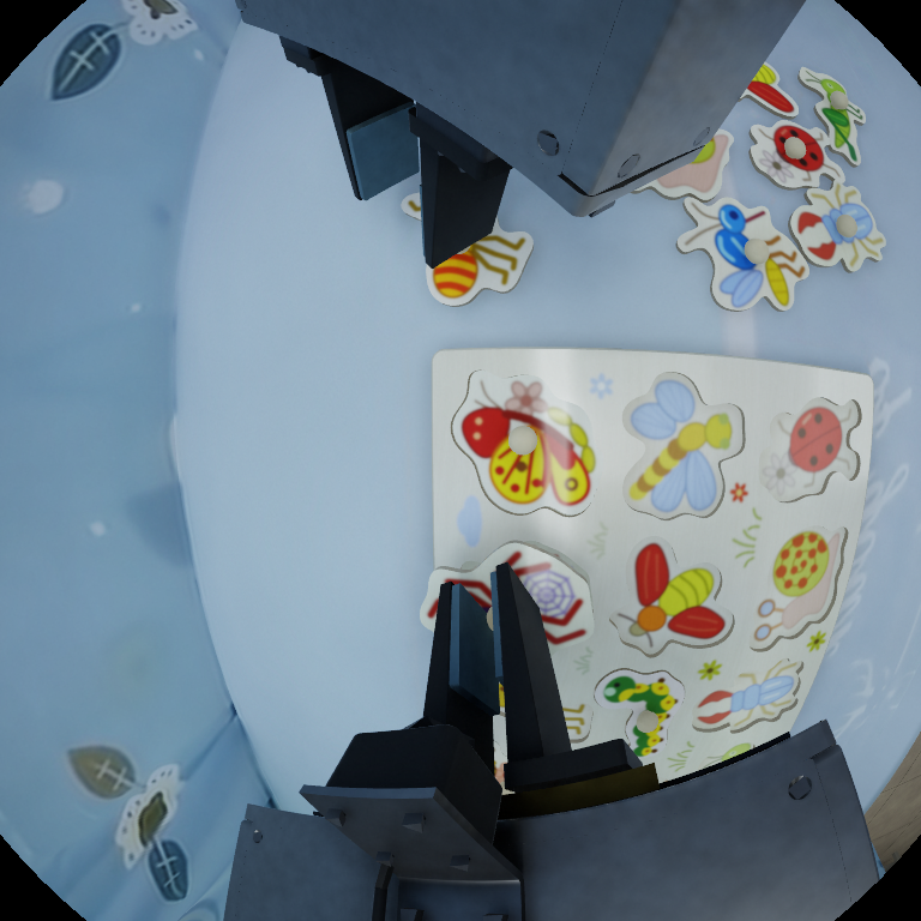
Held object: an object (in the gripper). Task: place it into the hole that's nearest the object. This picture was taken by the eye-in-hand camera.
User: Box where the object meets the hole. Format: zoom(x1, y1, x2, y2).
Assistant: zoom(360, 390, 660, 690)
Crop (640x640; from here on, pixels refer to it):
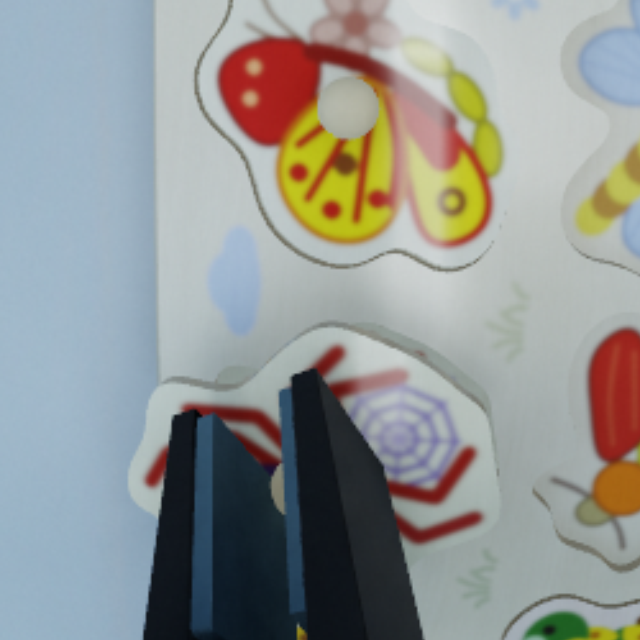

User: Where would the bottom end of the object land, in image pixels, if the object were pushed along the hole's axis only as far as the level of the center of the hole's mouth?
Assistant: x=338, y=405

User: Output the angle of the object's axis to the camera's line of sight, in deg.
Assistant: 29.4°

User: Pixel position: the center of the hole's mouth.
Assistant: x=343, y=454

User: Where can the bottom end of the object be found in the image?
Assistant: x=312, y=483

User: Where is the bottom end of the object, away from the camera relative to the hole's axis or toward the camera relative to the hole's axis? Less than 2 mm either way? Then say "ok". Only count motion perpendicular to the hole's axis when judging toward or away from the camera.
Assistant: toward

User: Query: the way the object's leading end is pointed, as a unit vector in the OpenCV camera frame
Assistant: [0.24, -0.12, 0.96]
